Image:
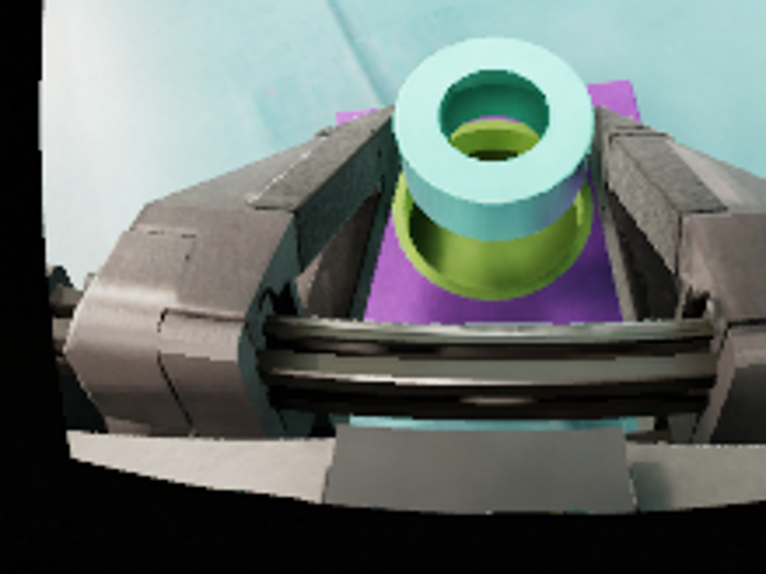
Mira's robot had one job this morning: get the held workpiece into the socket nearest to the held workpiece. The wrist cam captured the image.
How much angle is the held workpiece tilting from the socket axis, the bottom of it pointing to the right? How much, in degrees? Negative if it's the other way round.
-1
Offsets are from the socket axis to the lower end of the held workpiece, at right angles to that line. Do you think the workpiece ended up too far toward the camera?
No
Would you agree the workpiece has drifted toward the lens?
No
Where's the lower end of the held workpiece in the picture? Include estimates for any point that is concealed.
[494, 158]
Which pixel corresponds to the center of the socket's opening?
[492, 205]
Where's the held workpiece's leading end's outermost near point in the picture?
[499, 241]
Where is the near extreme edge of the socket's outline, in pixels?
[497, 289]
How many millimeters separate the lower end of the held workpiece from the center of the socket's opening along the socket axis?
15.3 mm
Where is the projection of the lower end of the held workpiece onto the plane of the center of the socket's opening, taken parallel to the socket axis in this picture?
[495, 186]
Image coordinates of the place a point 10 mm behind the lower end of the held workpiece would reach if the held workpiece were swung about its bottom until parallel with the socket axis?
[493, 137]
